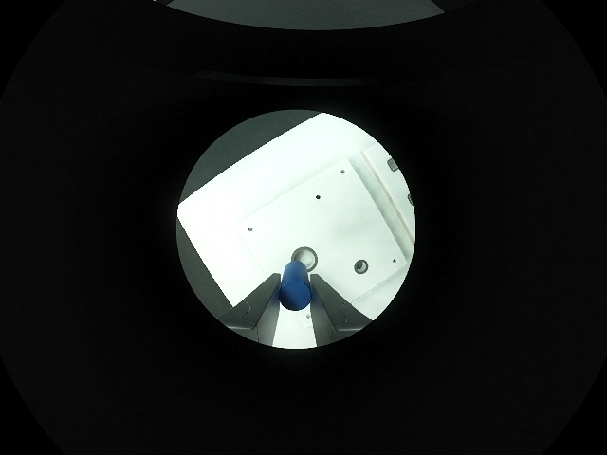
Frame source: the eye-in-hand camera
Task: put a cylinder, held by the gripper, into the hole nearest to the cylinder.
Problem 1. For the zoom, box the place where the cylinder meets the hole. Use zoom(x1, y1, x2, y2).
zoom(240, 220, 340, 320)
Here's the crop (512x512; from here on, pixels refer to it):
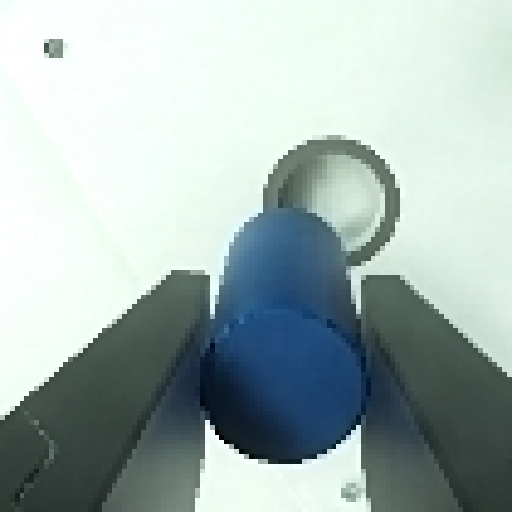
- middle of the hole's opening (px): [331, 204]
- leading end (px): [286, 264]
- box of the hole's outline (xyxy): [278, 152, 384, 255]
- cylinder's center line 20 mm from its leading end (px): [285, 305]
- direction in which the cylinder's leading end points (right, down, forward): [-0.03, -0.05, 1.00]

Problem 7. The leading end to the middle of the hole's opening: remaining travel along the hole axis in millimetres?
Hard to tell when looking along the axis: about 15 to 35 mm. A side view would settle it.
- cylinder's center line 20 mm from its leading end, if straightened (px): [285, 303]
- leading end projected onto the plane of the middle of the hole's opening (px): [288, 218]

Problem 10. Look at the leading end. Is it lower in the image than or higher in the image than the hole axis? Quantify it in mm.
2 mm lower

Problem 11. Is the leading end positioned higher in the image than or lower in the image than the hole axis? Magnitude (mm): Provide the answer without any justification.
2 mm lower

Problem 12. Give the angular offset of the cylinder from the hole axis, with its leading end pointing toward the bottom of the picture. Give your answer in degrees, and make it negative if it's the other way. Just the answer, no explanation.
-1
